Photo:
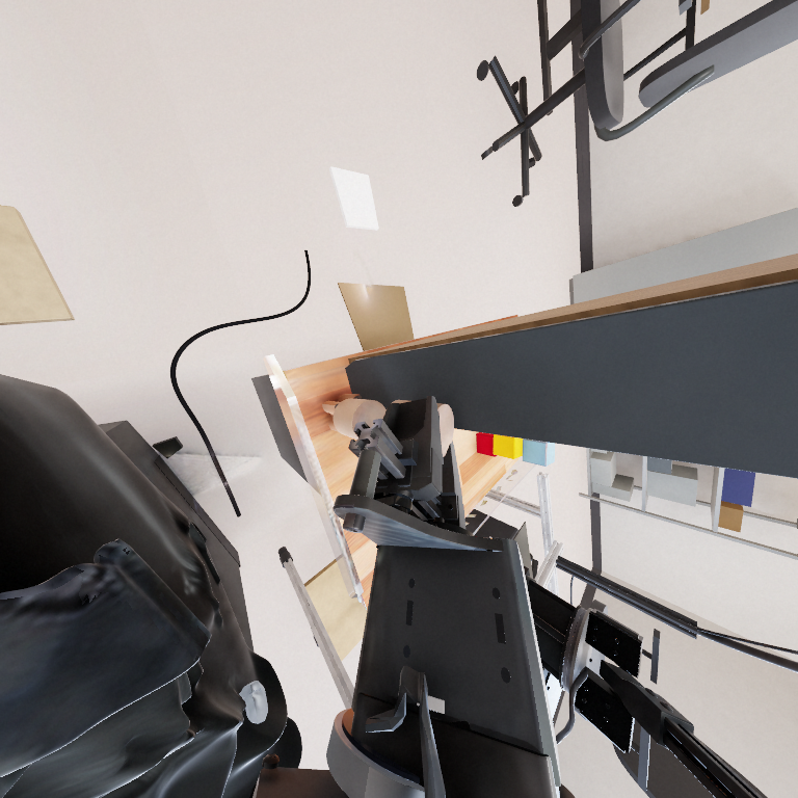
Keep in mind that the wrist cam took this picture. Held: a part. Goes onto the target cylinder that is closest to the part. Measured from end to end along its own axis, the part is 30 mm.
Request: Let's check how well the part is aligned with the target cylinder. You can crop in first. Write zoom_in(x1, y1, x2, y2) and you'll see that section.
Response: zoom_in(320, 340, 460, 480)
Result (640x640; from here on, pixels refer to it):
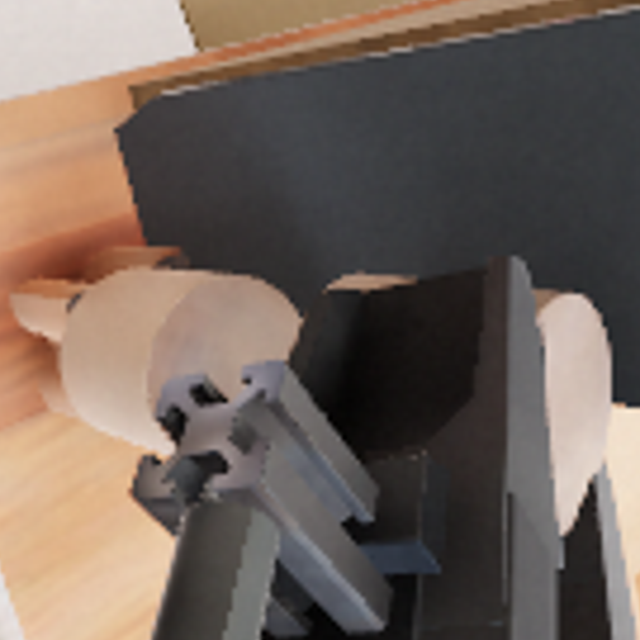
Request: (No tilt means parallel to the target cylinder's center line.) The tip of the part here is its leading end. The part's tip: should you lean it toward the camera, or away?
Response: away
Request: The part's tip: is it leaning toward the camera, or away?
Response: toward
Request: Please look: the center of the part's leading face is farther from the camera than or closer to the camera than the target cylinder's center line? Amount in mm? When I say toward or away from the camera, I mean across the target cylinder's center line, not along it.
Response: Farther, 0.2 mm
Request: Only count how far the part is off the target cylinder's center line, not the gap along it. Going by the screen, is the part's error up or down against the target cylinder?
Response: The error is up on the screen.
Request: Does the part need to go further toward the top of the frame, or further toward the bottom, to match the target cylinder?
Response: Further toward the bottom
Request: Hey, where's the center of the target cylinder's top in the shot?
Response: x=233, y=372
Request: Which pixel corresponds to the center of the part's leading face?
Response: x=351, y=383
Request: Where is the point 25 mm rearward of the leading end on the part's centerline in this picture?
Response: x=524, y=411
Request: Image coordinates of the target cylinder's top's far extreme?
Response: x=309, y=387
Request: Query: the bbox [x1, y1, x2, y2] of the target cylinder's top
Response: [145, 274, 312, 469]
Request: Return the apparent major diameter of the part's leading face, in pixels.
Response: 221 px
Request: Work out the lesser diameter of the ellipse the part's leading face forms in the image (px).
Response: 126 px
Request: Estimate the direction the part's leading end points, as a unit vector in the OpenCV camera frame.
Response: [-0.81, -0.07, 0.58]
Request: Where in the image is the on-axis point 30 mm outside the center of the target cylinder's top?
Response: x=360, y=398
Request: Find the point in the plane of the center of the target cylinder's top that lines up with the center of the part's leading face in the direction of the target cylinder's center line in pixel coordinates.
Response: x=237, y=361
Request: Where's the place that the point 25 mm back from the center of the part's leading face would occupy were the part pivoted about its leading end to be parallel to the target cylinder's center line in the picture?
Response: x=491, y=410
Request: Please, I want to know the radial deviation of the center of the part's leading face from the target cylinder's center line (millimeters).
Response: 1.8 mm
